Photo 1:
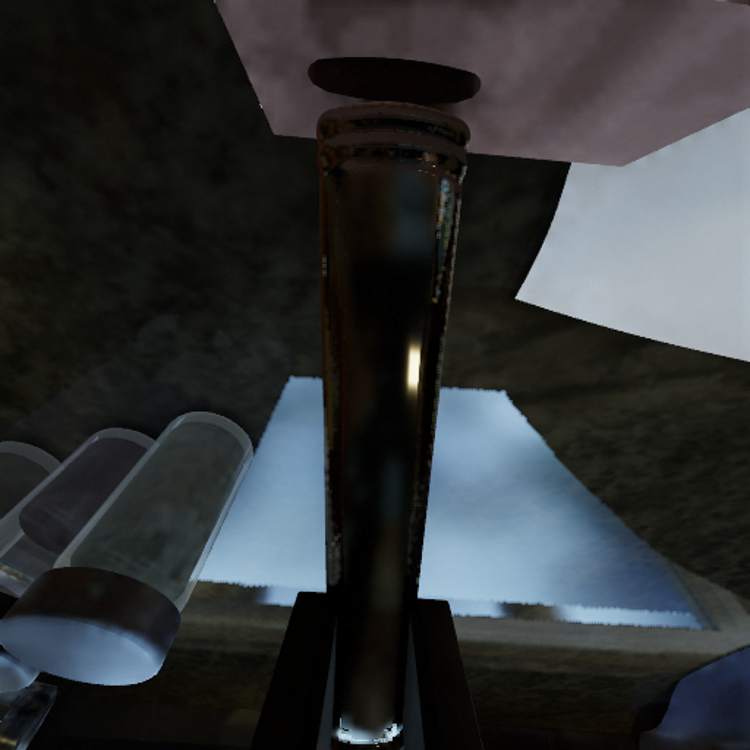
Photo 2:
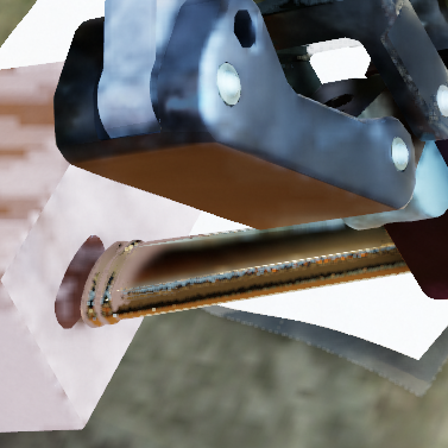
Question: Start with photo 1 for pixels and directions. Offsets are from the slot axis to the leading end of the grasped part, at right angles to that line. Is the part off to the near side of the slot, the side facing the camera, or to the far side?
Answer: far

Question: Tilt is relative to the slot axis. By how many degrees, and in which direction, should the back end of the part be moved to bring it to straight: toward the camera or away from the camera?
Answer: 4°, away from the camera

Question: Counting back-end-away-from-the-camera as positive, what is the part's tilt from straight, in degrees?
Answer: -4 degrees

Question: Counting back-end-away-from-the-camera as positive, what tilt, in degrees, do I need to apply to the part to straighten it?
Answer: 4 degrees
